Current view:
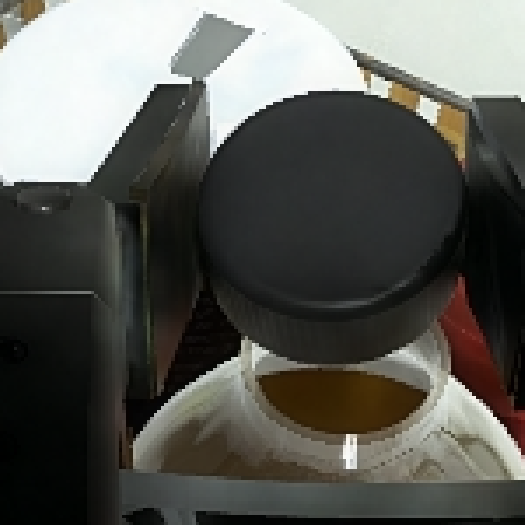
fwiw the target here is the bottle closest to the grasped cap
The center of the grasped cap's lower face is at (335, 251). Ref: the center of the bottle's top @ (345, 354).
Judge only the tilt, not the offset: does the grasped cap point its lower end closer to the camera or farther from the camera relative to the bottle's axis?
Farther
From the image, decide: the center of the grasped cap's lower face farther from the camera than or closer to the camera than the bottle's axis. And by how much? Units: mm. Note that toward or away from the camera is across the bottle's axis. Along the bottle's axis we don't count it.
Farther, 4.0 mm
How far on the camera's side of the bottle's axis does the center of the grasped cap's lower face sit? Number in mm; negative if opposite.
-4.0
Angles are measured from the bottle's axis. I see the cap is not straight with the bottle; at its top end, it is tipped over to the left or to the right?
It is tipped to the left.
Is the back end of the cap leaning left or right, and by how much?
Left, 3°
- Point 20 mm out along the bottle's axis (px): (359, 255)
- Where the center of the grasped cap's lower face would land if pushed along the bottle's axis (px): (326, 326)
